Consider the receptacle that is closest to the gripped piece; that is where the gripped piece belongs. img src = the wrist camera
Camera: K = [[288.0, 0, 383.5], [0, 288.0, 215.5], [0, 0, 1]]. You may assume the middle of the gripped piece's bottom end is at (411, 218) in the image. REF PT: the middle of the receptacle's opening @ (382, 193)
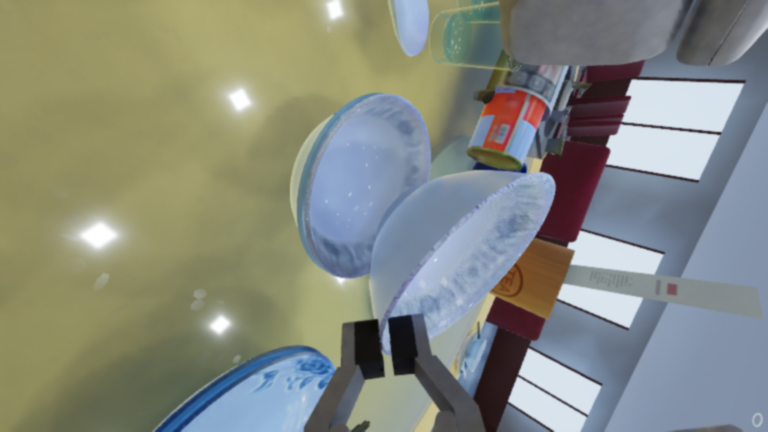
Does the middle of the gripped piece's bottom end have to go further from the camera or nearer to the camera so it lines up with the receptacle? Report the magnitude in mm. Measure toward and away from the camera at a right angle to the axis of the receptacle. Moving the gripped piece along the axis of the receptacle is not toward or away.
nearer, 2.7 mm

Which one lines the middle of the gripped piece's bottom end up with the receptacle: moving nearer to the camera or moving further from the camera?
nearer

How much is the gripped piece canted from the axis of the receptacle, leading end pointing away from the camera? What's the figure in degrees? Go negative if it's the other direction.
5

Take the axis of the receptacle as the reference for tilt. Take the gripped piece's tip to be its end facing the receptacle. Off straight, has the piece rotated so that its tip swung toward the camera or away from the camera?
Away from the camera

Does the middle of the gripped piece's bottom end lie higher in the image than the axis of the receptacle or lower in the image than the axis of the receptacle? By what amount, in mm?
lower, 8.4 mm

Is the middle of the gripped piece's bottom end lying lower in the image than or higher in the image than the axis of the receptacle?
lower

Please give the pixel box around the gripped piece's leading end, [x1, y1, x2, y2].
[376, 181, 442, 250]

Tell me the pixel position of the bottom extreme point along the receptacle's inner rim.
(353, 276)

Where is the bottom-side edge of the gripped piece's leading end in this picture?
(387, 250)

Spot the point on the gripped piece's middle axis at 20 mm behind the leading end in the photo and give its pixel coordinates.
(434, 239)

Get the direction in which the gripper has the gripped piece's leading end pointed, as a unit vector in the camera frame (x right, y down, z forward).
[-0.58, -0.59, 0.56]

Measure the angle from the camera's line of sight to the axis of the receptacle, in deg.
55°

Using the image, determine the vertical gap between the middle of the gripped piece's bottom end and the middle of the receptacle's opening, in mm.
23.3 mm

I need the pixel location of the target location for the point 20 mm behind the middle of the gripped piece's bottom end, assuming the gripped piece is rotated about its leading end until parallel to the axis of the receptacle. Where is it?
(441, 229)

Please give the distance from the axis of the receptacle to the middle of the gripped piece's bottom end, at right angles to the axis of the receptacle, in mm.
8.8 mm
